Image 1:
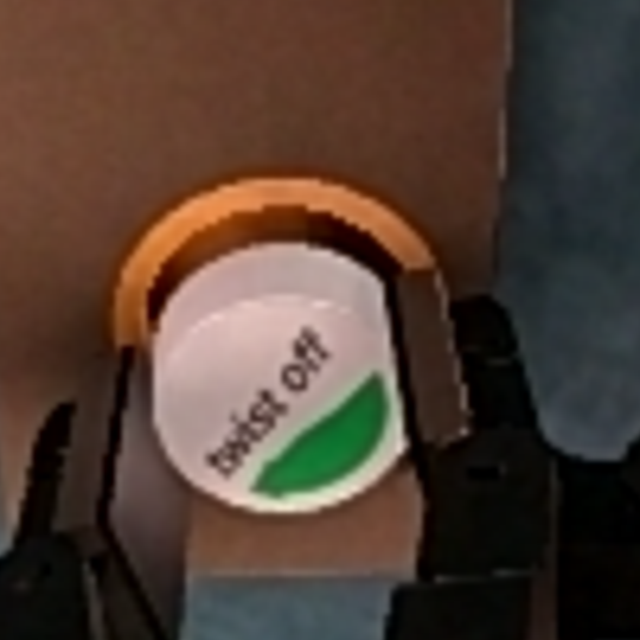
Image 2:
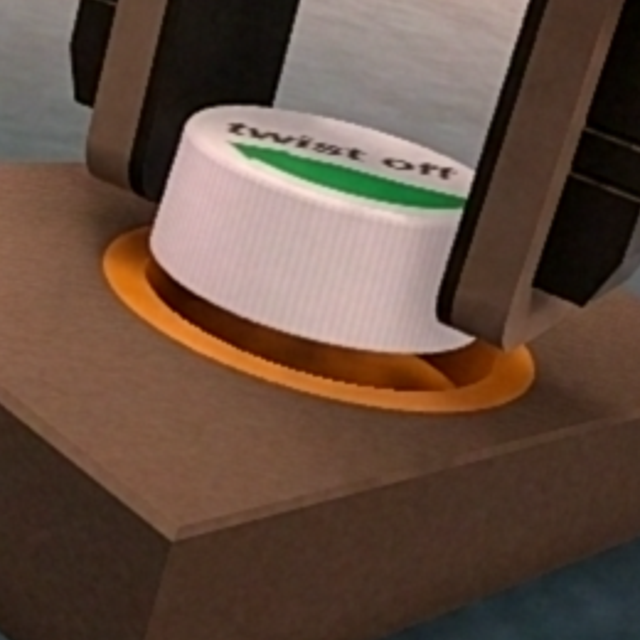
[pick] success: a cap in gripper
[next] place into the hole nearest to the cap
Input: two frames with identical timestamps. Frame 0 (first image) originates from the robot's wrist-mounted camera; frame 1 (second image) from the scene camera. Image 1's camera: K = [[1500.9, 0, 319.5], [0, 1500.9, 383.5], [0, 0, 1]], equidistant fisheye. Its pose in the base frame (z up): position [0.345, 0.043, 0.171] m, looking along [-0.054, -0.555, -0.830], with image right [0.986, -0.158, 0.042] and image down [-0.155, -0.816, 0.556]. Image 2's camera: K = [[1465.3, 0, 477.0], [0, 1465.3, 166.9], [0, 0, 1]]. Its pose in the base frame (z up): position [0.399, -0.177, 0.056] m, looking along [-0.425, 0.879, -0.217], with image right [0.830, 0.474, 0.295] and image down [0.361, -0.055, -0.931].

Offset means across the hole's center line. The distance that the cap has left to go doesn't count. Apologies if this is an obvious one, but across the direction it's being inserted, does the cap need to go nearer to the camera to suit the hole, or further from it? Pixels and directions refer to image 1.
nearer

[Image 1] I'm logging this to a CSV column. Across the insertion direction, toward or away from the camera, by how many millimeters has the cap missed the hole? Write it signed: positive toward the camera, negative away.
-2.1
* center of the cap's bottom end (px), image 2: (319, 279)
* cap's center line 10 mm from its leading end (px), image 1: (283, 401)
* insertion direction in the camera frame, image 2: [-0.29, 0.93, 0.22]
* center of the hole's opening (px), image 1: (280, 329)

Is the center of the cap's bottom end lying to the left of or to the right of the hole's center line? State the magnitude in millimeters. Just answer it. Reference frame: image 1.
right, 0.1 mm
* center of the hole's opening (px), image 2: (324, 306)
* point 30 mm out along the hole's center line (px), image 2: (411, 16)
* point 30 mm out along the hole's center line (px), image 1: (286, 470)
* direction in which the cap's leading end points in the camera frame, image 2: [-0.28, 0.93, 0.22]
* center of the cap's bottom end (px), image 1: (282, 356)
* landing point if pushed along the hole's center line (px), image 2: (310, 309)
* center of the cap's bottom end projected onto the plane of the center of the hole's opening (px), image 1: (282, 343)

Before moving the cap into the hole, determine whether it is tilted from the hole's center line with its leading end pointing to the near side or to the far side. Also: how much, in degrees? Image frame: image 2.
0°

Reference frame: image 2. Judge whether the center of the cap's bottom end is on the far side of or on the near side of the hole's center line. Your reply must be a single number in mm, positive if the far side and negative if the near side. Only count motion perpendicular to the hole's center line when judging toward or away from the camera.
-1.7

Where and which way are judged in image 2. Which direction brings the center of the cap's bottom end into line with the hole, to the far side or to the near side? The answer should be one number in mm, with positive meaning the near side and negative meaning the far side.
-1.7

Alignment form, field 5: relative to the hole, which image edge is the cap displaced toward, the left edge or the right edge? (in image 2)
Left edge
